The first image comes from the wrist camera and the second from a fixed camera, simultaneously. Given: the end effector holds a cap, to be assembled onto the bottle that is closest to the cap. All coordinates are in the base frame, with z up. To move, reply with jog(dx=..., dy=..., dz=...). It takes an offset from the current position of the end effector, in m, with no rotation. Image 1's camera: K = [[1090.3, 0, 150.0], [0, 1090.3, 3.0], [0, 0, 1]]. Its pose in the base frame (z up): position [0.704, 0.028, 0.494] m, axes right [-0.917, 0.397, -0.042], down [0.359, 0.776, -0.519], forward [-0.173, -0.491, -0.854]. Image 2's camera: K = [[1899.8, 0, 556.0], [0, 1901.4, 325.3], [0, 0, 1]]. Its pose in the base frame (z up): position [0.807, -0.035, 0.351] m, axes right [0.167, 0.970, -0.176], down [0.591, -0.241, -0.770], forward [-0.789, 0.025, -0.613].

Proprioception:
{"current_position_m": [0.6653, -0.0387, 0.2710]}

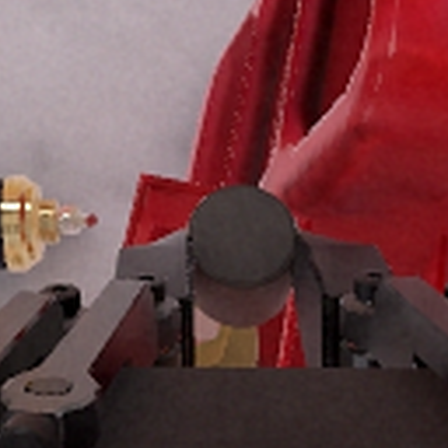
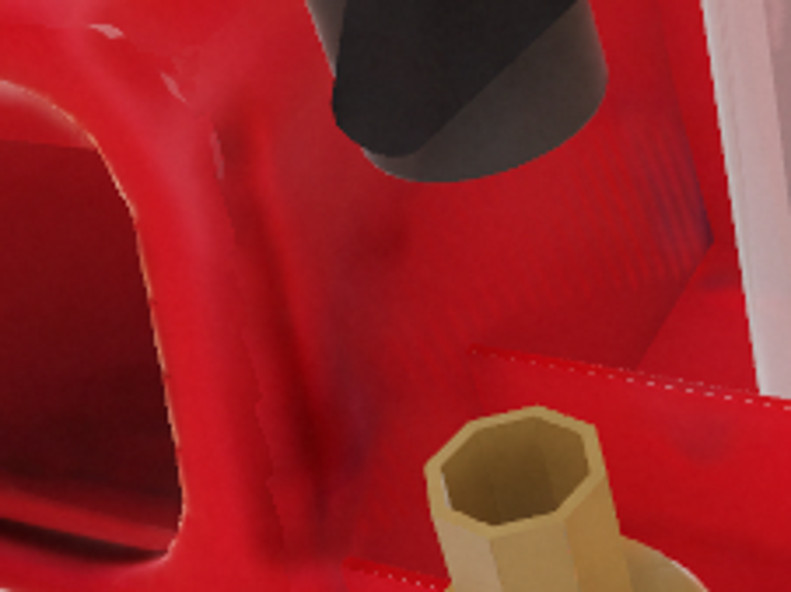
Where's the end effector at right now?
[0.6653, -0.0387, 0.2710]
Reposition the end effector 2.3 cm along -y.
jog(dx=0.0000, dy=-0.0230, dz=0.0000)
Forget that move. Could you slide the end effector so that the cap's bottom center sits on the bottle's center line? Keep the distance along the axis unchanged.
jog(dx=0.0085, dy=-0.0051, dz=0.0000)
